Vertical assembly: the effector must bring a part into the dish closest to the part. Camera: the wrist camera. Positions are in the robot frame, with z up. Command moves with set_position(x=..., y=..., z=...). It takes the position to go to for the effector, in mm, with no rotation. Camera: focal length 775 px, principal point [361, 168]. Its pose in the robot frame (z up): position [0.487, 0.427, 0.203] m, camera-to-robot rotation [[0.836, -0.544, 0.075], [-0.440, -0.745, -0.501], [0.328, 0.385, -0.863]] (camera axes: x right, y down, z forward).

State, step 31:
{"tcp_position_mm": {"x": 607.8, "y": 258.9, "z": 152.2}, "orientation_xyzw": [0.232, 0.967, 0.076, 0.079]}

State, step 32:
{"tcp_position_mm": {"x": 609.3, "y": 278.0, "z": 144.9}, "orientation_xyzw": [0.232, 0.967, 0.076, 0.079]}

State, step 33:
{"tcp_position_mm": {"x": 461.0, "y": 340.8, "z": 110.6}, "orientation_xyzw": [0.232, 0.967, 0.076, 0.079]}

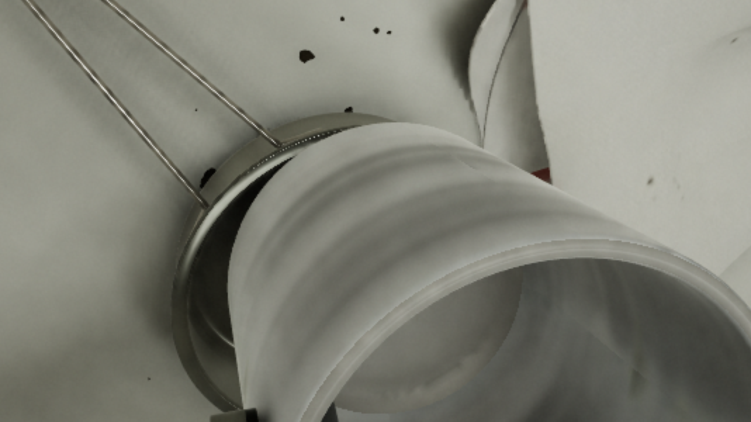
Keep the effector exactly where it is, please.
set_position(x=461.0, y=340.8, z=110.6)
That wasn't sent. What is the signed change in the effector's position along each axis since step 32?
{"x": -148.3, "y": 62.8, "z": -34.3}
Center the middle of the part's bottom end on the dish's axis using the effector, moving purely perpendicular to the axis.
set_position(x=451.1, y=333.8, z=110.6)
